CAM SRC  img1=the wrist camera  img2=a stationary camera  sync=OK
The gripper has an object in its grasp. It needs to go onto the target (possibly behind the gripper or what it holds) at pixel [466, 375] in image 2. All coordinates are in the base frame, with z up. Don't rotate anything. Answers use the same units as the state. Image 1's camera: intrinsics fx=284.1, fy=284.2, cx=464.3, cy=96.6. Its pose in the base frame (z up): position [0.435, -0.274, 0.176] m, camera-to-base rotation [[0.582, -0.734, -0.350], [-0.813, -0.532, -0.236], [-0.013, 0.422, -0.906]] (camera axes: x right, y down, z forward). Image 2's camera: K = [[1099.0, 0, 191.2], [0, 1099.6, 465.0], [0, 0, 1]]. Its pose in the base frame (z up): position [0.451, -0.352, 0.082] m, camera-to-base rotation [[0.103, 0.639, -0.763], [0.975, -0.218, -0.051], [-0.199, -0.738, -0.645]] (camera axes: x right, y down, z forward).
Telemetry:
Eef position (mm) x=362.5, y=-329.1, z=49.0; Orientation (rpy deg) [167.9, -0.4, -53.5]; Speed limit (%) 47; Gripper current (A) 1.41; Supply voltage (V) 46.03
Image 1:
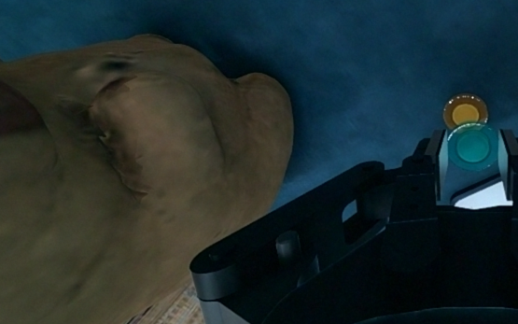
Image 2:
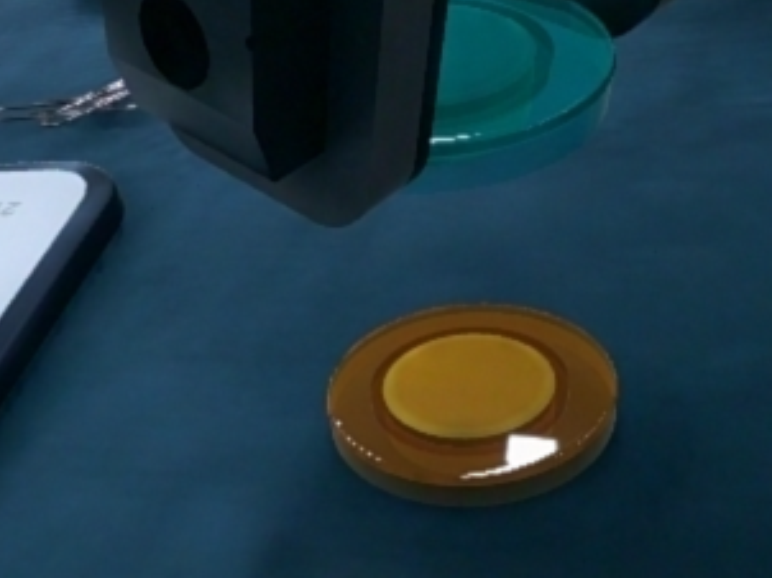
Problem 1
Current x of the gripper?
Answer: 362.5

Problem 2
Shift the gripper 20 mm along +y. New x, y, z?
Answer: x=362.5, y=-309.1, z=49.0
